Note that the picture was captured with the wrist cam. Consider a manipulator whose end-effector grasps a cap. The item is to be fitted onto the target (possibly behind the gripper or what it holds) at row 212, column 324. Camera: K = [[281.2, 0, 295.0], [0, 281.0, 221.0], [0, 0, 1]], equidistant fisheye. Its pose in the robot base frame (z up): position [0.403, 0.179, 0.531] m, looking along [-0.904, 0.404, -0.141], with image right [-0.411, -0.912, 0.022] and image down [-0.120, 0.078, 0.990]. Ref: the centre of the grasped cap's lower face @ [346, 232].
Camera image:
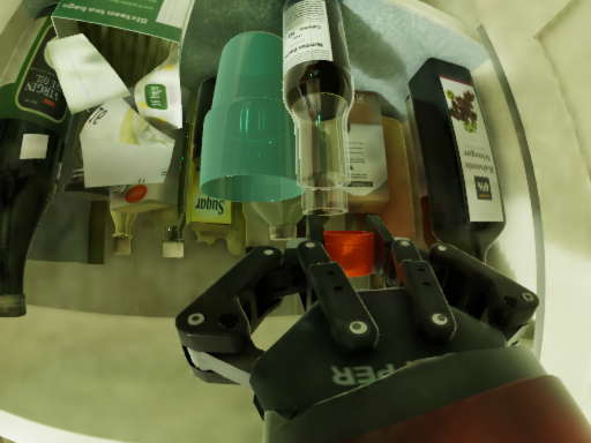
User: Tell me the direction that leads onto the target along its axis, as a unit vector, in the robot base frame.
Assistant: [0.00, 0.00, -1.00]

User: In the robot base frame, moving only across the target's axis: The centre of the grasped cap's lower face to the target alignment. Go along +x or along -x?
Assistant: +x

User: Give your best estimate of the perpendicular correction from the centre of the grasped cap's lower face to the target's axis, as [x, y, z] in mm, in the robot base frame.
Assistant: [6.0, 10.2, 0.0]

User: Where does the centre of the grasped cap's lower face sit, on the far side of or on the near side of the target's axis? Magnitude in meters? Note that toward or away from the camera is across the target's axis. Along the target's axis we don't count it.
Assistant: Hard to tell from this view: somewhere between 0.0010 m to the far side and 0.0170 m to the far side. I'd look again from closer, or from another side.

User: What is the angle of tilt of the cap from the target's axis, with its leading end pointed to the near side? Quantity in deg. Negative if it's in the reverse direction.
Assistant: 10

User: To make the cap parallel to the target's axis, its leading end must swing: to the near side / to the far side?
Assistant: Far side

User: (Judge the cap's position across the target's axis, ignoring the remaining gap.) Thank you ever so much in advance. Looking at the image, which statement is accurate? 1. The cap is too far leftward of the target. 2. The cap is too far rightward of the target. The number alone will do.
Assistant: 2

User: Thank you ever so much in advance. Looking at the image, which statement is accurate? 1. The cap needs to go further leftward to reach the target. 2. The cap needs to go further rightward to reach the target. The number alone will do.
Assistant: 1

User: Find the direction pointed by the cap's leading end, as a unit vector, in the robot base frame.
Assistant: [0.15, -0.09, -0.98]
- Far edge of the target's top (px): [325, 215]
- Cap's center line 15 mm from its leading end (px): [345, 258]
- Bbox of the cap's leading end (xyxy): [318, 230, 373, 234]
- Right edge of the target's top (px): [348, 211]
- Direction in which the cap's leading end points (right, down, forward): [0.00, -1.00, -0.04]
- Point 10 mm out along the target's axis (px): [325, 229]
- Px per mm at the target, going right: 1.8

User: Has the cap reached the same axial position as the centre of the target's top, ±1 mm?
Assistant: No
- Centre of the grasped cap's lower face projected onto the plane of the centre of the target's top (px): [345, 212]
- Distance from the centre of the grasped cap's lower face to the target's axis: 0.0118 m
